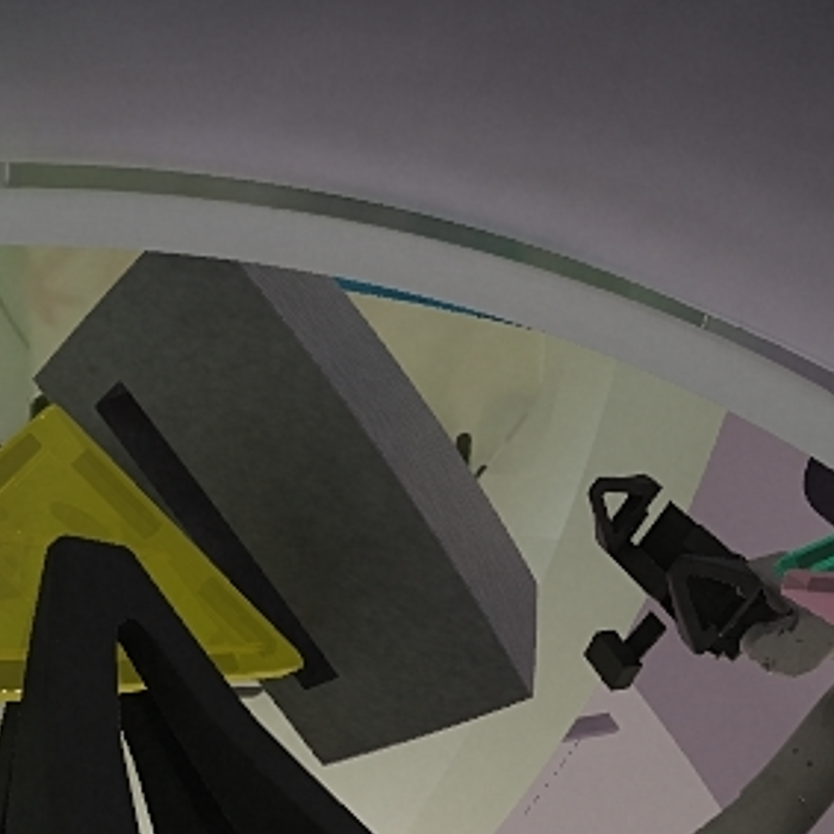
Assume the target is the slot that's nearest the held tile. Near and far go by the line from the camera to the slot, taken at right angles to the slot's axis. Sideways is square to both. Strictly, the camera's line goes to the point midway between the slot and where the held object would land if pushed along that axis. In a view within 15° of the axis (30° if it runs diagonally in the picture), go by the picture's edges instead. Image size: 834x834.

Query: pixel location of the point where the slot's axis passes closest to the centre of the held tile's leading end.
(196, 562)
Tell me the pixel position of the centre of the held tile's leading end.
(179, 545)
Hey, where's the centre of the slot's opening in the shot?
(217, 542)
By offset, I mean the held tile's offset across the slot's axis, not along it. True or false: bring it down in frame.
True
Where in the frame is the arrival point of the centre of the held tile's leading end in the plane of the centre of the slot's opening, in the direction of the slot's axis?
(201, 525)
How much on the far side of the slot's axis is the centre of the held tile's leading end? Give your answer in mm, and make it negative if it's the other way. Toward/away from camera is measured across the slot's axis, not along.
0.2
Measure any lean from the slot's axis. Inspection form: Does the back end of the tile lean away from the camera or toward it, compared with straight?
The back end leans 3° toward the camera.
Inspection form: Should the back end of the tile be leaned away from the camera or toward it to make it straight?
The back end should be leaned 3° away from the camera.
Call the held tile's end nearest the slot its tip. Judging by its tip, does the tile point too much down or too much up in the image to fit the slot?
up
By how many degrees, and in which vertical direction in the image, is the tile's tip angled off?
14° up
